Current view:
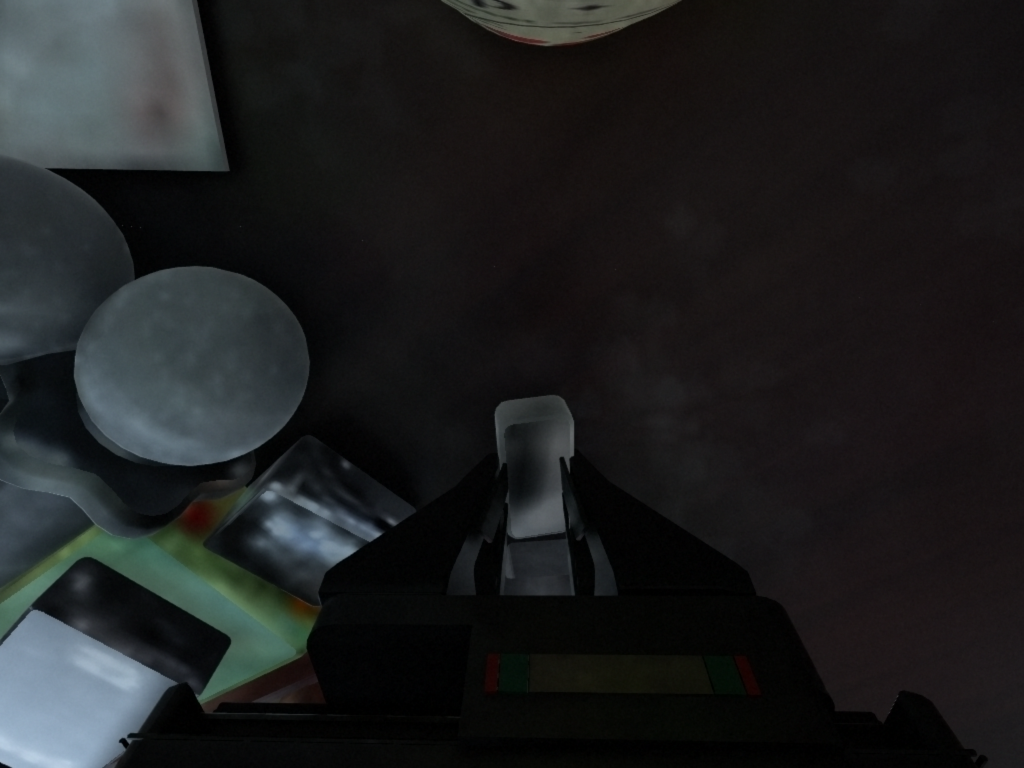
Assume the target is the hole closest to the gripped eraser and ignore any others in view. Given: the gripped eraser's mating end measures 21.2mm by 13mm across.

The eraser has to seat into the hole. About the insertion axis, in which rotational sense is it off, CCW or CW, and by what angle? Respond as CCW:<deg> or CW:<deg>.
CCW:10

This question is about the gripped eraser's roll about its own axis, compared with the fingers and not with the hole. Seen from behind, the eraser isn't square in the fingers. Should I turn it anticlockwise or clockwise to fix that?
clockwise

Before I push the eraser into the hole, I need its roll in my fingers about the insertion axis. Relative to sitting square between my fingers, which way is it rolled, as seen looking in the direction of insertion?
Counterclockwise

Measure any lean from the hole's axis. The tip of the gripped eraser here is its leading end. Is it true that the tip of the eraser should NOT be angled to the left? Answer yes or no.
yes

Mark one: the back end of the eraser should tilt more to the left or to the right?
left
